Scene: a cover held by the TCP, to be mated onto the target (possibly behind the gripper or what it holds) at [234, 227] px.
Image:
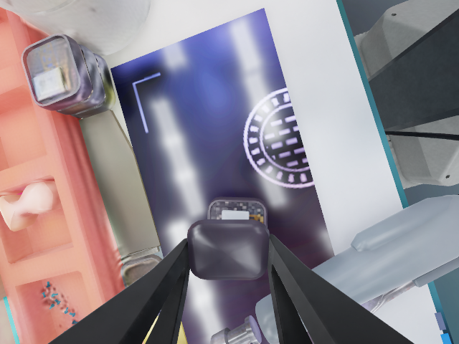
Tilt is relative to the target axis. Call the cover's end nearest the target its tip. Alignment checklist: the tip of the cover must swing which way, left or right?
right

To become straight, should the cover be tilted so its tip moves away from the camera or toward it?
It should be tilted so its tip moves away from the camera.
